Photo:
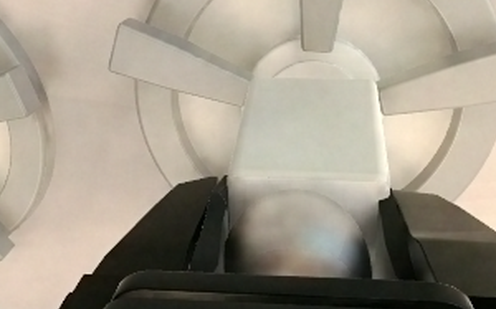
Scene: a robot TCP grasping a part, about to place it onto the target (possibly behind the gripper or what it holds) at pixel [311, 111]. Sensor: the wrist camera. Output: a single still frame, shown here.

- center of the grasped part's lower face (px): [310, 137]
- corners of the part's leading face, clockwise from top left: [248, 76], [377, 78], [367, 193], [250, 188]
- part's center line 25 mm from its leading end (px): [308, 174]
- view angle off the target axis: 20 degrees
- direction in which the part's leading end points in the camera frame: [0.14, -0.40, 0.91]
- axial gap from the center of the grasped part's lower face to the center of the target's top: 33.5 mm
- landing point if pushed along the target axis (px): [311, 98]
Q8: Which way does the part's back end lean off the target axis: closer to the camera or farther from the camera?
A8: closer
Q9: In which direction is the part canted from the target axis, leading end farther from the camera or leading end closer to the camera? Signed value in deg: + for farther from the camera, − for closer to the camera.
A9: 2
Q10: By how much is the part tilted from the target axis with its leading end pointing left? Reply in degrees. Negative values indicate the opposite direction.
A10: 0
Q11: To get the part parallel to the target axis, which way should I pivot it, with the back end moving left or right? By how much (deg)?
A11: 0 degrees
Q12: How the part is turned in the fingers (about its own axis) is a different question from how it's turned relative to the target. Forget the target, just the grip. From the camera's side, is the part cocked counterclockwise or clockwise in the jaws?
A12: clockwise
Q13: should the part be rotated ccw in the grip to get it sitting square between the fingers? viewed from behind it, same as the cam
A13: yes
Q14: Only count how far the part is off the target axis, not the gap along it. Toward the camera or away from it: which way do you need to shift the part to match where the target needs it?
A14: Away
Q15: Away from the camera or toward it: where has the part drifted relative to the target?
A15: Toward it
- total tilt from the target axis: 2 degrees
